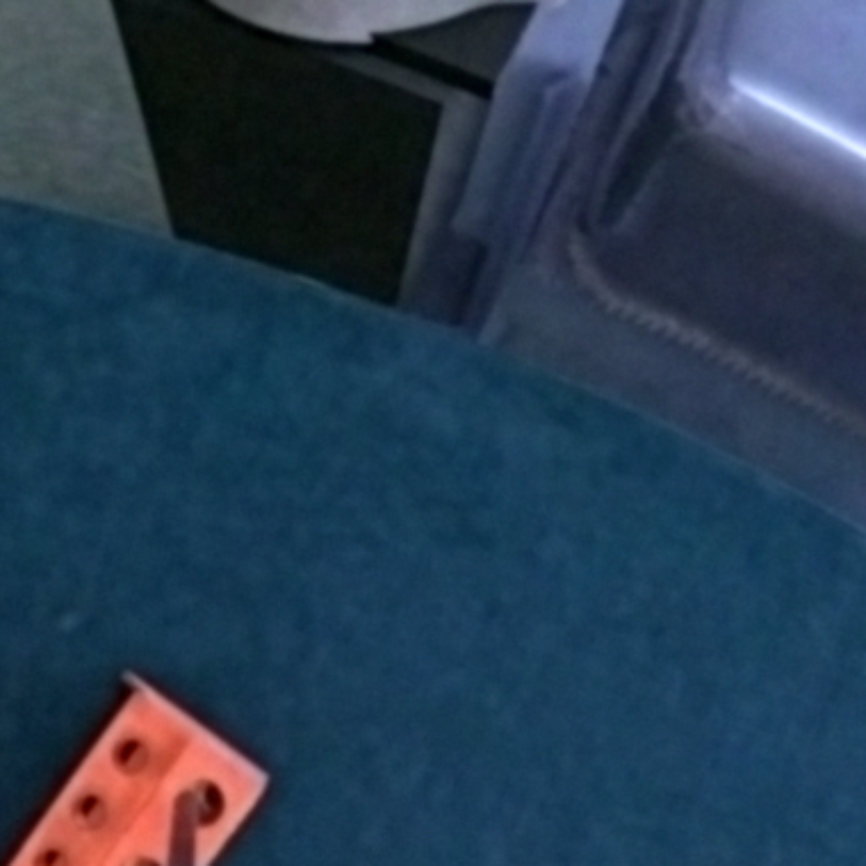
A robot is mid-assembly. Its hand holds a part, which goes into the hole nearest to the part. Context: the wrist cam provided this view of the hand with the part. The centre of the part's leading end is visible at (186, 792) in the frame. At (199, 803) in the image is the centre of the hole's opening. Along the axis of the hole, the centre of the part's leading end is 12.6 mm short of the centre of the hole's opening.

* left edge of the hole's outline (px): (175, 803)
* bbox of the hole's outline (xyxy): [175, 779, 224, 827]
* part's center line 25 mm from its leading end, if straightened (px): (176, 798)
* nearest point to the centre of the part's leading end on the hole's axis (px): (195, 806)
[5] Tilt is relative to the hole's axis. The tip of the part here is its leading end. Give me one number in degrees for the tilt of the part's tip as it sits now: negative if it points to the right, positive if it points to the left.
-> +4°
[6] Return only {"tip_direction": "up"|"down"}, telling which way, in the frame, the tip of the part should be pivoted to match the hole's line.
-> {"tip_direction": "down"}
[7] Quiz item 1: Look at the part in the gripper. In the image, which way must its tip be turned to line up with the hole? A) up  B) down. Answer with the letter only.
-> B
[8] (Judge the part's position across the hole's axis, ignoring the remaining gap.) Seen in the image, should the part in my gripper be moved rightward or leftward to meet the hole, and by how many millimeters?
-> Rightward, 2.2 mm
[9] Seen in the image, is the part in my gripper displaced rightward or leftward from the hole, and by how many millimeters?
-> Leftward, 2.2 mm
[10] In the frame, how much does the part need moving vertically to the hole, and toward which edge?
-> 3.3 mm, toward the bottom edge
